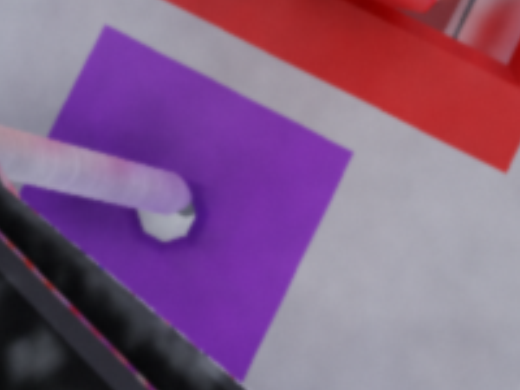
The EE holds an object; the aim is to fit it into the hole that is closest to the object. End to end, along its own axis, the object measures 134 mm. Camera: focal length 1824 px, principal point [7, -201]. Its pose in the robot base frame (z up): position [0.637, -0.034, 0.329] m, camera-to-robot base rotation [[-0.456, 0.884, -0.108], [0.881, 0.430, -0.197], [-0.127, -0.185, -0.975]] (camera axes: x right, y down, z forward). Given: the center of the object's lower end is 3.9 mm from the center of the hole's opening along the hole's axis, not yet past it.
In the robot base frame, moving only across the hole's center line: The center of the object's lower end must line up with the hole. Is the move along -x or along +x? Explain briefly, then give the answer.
Move right ≈ -2.2 mm, along [-0.46, 0.89, 0.00]
Move down in the image ≈ 2.0 mm, along [0.89, 0.46, 0.00]
x: -2.2 × -0.46 + 2.0 × 0.89 = 2.8 mm
=> +x
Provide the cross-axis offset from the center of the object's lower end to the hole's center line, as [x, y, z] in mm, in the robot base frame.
[2.7, -1.0, 0.0]
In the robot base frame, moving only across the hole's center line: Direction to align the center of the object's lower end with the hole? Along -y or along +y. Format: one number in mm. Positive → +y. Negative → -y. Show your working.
Move right ≈ -2.2 mm, along [-0.46, 0.89, 0.00]
Move down in the image ≈ 2.0 mm, along [0.89, 0.46, 0.00]
y: -2.2 × 0.89 + 2.0 × 0.46 = -1.0 mm
=> -1.0
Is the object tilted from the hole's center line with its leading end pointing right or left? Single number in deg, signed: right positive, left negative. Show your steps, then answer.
Leading end at [181, 197]
30 mm back along its center line: [65, 168]
If it were straight, that would be at [171, 205]
The difference has a component of 107.8 px left
At about 9.5 px/mm, that's 107.8 / 9.5 = 11.3 mm
Its tail end leans asin(11.3 / 30) = 22° that way, so its leading end points right
=> 22
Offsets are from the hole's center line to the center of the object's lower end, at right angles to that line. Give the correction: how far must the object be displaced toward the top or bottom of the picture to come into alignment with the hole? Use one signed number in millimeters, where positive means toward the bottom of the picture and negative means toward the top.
+2.0 mm
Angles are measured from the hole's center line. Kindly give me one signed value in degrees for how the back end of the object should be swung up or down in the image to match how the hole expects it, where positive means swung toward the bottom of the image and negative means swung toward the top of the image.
+7°
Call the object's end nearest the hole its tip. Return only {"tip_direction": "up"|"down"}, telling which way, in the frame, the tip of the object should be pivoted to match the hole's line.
{"tip_direction": "up"}
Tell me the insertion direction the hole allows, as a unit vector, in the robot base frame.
[0.00, 0.00, -1.00]
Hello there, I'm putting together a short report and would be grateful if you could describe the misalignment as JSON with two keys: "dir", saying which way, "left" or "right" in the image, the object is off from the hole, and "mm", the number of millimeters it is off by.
{"dir": "right", "mm": 2.2}
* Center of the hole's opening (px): [165, 212]
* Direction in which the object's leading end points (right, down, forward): [0.49, 0.28, 0.82]
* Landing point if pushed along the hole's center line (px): [182, 196]
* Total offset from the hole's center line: 2.9 mm
